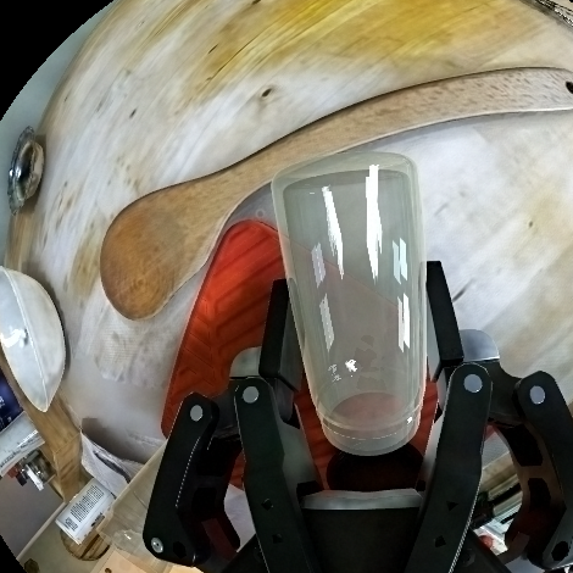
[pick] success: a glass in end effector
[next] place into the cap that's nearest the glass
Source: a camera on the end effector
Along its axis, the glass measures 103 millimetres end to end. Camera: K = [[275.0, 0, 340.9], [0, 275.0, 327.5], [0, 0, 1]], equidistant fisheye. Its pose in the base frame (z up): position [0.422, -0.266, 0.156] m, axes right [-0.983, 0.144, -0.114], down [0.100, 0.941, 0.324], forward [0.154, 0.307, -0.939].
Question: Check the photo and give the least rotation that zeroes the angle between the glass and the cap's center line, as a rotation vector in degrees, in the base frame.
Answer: [7, 0, 2]

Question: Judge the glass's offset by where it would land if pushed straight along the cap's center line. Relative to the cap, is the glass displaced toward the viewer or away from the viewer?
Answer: Away from the viewer

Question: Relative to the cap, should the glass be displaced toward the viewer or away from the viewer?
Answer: Toward the viewer

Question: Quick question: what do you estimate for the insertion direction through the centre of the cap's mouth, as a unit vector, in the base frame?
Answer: [0.00, 1.00, 0.01]

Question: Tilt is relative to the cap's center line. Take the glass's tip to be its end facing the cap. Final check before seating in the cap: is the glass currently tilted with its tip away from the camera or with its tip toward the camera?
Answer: It is tilted with its tip 7° away from the camera.

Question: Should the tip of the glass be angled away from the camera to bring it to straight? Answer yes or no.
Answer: no

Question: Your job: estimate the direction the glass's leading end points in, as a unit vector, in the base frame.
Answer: [0.03, 0.99, -0.10]

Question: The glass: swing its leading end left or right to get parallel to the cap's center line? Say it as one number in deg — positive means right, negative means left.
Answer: +1

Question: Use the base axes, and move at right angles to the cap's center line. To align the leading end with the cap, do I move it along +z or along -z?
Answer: +z

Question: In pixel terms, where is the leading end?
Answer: [370, 418]

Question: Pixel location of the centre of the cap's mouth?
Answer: [375, 467]

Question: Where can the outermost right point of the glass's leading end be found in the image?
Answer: [418, 412]

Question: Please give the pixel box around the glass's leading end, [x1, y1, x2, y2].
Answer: [322, 389, 419, 456]

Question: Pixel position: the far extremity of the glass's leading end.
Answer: [367, 389]

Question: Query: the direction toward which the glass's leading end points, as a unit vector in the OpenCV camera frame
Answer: [0.12, 0.90, 0.41]

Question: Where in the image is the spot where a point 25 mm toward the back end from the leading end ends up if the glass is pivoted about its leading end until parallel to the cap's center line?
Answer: [365, 370]

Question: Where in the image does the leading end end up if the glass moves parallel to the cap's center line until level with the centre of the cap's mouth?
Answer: [375, 462]
